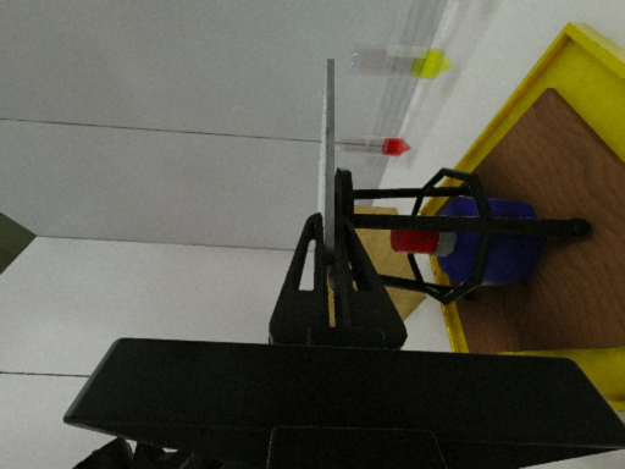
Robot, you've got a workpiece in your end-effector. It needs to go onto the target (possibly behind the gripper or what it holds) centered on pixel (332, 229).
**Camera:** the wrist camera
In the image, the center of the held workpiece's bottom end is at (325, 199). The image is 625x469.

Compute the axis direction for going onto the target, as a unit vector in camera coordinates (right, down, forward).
[1.00, 0.06, 0.01]

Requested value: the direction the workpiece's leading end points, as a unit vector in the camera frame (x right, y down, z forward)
[1.00, 0.03, 0.01]

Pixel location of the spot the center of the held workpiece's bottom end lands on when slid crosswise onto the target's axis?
(324, 228)

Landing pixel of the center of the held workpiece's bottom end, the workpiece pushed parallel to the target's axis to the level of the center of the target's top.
(334, 200)

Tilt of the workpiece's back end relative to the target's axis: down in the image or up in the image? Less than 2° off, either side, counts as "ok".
ok

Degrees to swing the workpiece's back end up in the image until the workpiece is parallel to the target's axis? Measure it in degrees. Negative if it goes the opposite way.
1

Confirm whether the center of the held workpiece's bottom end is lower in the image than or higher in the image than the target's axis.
higher

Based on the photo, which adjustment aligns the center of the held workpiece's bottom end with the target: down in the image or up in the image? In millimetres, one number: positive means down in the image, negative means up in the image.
23.2
